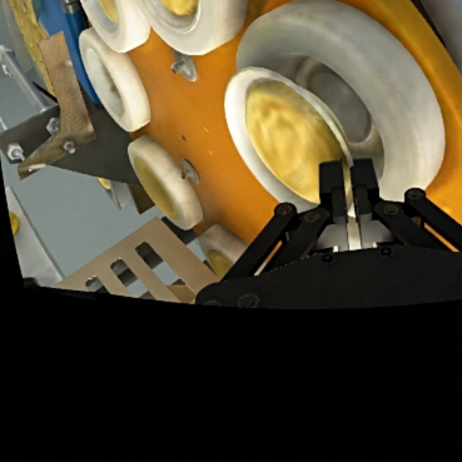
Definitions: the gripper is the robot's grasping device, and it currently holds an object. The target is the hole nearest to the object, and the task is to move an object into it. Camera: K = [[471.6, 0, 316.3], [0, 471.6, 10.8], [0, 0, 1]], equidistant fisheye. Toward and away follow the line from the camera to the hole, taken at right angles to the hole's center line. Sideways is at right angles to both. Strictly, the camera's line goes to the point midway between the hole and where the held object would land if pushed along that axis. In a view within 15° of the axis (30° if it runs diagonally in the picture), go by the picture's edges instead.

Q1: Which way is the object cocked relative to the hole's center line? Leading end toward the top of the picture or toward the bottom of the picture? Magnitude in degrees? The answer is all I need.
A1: down, 0.1 degrees

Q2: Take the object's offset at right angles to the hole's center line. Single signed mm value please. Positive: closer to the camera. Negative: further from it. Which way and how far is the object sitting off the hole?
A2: -5

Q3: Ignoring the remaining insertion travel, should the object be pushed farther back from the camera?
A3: No.

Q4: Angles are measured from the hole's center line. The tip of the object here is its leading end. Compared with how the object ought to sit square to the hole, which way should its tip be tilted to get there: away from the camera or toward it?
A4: Toward it

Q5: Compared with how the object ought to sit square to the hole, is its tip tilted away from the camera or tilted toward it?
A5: Away from the camera
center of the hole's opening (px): [316, 127]
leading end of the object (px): [307, 132]
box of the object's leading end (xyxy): [267, 81, 352, 179]
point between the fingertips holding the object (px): [345, 162]
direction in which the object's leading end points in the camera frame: [0.65, -0.34, 0.68]
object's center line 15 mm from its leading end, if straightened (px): [282, 151]
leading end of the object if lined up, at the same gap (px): [312, 130]
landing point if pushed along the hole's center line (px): [310, 130]
